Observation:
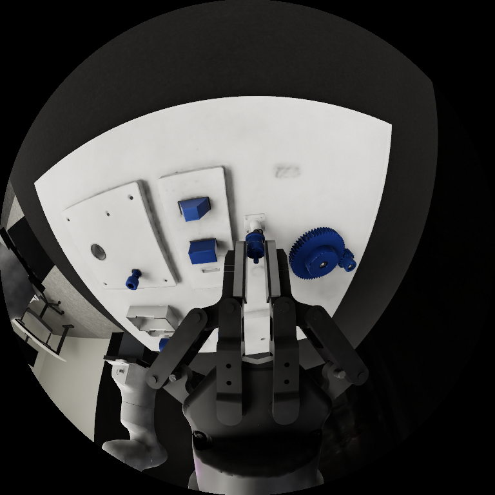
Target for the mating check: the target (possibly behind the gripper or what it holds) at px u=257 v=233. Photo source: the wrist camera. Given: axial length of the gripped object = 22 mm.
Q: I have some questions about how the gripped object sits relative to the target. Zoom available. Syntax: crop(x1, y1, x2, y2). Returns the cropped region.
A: crop(200, 200, 300, 300)
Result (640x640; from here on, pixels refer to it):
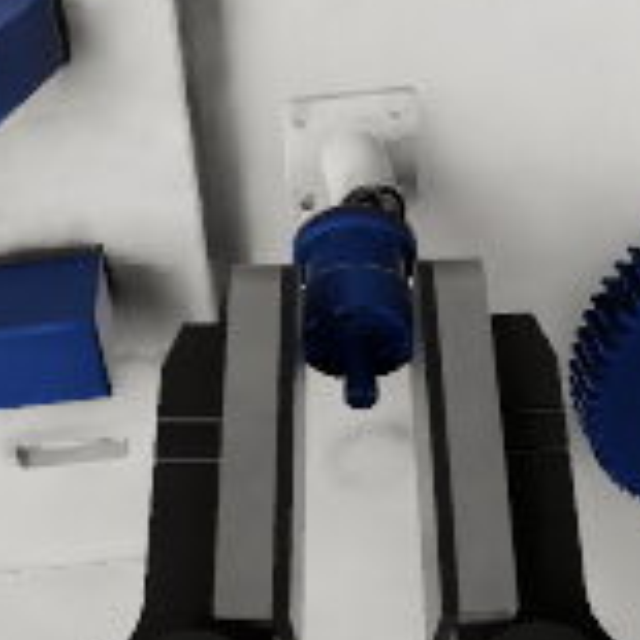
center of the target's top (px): (372, 216)
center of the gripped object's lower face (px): (354, 244)
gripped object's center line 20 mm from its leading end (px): (360, 386)
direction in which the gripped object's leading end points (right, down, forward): [-0.01, -0.78, 0.62]
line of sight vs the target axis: 33.0°
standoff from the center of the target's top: 4.5 mm
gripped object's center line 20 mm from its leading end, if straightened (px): (383, 350)
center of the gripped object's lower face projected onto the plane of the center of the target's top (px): (348, 223)
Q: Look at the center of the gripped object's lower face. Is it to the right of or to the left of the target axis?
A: left
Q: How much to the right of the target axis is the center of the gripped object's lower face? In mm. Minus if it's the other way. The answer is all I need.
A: -3.0
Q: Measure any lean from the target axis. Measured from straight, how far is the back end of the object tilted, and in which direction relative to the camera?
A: 13.3°, away from the camera
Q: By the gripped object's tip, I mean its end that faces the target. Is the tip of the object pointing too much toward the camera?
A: Yes
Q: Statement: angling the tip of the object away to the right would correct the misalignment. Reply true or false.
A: false
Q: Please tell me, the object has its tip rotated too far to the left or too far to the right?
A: Too far to the right.
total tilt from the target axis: 16.5°
